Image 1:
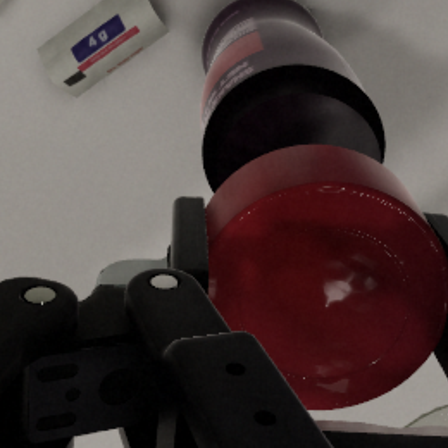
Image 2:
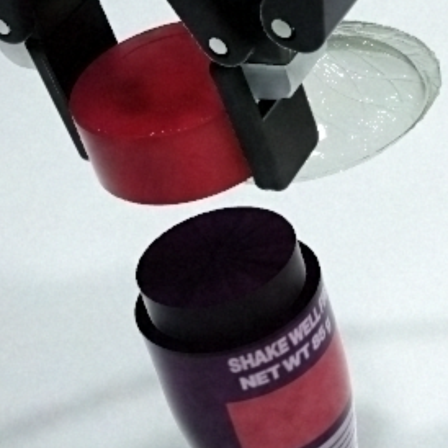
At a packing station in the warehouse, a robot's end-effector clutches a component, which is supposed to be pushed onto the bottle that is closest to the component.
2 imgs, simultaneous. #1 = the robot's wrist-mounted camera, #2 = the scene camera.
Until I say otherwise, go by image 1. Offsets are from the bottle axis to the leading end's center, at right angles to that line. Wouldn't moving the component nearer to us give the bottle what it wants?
Yes

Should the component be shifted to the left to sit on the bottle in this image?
No

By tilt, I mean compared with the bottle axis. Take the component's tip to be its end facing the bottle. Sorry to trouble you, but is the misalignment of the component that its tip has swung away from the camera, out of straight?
Yes

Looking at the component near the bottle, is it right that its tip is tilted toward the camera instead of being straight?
No

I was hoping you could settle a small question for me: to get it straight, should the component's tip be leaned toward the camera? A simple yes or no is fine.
Yes
